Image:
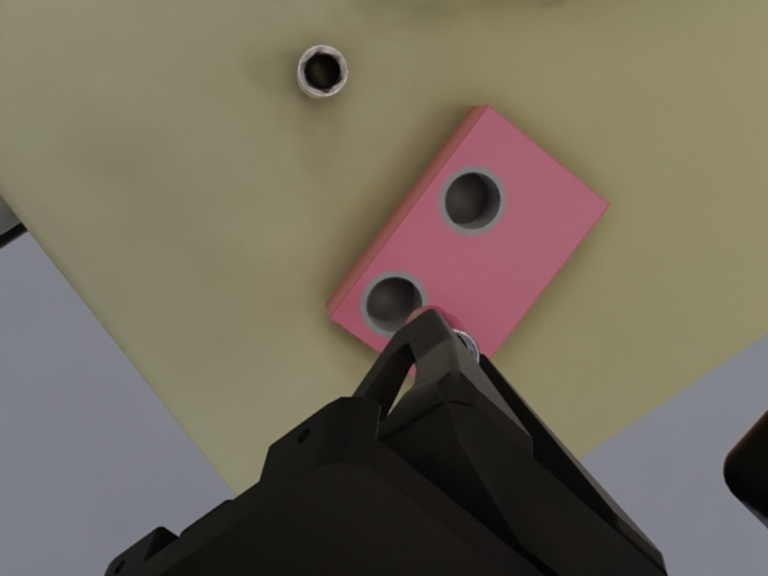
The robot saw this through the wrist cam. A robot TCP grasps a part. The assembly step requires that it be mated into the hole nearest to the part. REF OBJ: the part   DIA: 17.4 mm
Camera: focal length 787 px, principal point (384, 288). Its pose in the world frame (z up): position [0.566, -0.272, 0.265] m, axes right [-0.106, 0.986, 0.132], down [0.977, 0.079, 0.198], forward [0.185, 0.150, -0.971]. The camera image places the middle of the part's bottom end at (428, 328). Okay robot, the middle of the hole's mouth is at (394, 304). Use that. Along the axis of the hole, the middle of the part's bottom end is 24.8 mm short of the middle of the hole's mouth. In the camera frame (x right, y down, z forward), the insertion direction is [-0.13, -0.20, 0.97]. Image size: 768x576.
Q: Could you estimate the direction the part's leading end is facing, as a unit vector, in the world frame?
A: [-0.09, -0.03, -1.00]
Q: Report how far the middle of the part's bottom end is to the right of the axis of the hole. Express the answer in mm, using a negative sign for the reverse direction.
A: 6.5
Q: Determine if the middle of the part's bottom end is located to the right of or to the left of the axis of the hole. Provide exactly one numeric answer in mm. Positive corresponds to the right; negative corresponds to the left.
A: 6.5
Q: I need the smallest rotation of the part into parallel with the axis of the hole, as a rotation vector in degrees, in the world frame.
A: [2, -5, 0]
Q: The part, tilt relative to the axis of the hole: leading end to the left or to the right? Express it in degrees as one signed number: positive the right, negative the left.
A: -1.3
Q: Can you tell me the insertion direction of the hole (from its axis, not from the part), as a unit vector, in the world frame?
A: [0.00, 0.00, -1.00]
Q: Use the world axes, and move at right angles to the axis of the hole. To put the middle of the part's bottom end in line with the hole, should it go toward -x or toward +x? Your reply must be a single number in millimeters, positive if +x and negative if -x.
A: -1.0
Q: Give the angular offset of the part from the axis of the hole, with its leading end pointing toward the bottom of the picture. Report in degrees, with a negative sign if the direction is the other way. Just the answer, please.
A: -5.3
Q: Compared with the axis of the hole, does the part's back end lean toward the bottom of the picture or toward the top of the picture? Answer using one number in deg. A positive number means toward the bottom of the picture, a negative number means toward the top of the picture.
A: 5.3
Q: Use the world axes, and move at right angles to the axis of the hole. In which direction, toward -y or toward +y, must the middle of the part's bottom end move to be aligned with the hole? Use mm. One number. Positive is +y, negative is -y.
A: -6.6
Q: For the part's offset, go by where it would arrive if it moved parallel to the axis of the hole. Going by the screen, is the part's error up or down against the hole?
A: The error is down on the screen.
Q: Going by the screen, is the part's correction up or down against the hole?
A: The correction is up on the screen.
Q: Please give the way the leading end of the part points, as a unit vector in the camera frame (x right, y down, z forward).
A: [-0.15, -0.29, 0.95]
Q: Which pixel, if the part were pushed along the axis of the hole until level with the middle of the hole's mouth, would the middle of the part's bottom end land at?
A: (414, 309)
